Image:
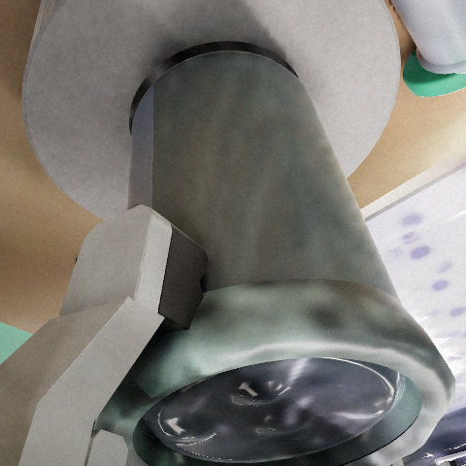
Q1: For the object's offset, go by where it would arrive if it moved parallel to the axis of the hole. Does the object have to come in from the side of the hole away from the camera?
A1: No
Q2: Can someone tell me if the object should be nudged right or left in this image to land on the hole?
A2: It should be nudged left.
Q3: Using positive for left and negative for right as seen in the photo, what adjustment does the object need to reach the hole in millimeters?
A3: +1 mm
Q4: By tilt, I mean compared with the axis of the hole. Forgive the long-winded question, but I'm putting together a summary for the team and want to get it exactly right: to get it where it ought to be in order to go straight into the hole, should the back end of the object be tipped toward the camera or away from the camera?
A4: Away
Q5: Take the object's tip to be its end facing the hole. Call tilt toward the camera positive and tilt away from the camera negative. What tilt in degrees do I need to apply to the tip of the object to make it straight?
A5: +3°
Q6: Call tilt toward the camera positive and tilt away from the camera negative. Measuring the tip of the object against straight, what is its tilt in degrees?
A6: -3°
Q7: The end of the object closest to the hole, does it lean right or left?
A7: It leans right.
